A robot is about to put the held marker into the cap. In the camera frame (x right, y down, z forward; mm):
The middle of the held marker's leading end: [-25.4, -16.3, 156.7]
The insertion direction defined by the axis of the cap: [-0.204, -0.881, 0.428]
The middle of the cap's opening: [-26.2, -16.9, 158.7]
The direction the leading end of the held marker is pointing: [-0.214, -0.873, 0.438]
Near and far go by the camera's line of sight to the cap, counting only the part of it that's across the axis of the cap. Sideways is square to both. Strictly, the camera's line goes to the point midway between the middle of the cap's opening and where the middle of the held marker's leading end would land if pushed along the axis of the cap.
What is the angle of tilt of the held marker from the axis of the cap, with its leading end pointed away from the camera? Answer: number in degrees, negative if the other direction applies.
1

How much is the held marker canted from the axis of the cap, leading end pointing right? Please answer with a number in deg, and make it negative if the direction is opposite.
-1

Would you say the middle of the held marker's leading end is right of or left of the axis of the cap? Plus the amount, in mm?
right, 0.4 mm

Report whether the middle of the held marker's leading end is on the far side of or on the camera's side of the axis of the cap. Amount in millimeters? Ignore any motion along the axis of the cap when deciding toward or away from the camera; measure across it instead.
camera's side, 1.6 mm
